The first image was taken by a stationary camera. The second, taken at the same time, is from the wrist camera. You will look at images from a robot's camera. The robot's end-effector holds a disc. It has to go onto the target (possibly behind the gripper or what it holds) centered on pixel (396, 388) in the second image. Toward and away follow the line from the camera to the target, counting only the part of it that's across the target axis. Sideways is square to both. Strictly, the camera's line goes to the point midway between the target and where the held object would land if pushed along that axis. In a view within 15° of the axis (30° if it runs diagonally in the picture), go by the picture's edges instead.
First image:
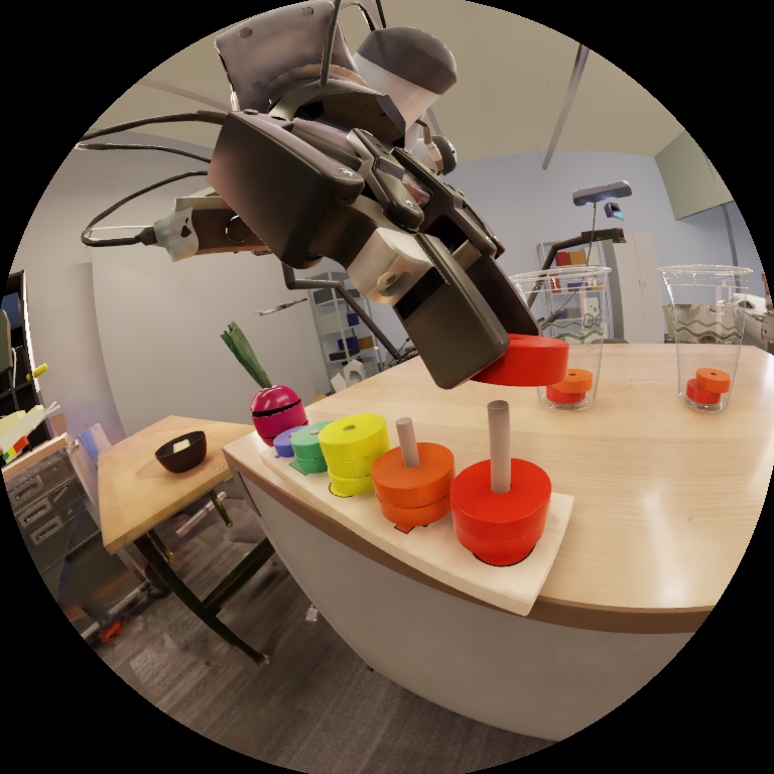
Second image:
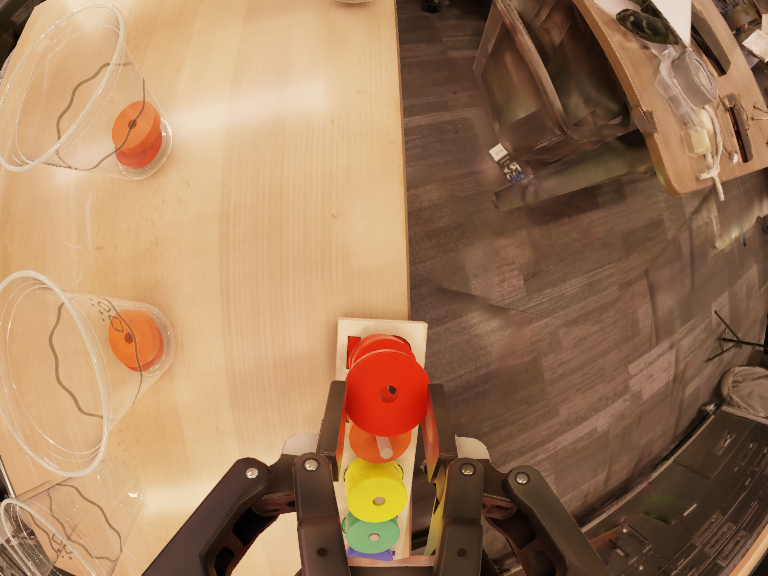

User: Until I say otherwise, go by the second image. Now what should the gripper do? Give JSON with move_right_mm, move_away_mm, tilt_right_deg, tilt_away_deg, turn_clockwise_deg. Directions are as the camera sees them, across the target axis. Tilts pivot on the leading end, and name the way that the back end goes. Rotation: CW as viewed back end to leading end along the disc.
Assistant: {"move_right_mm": 4.4, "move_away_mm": 4.5, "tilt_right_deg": 2, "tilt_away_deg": 9, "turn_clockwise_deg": 0}
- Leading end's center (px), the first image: [508, 371]
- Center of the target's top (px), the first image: [497, 403]
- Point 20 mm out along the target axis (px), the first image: [490, 337]
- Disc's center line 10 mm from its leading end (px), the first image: [509, 338]
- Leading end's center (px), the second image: [386, 390]
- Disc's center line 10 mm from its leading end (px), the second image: [387, 395]
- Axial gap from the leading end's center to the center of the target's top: 8.4 mm
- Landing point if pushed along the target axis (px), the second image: [383, 384]
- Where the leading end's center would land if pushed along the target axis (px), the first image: [510, 397]
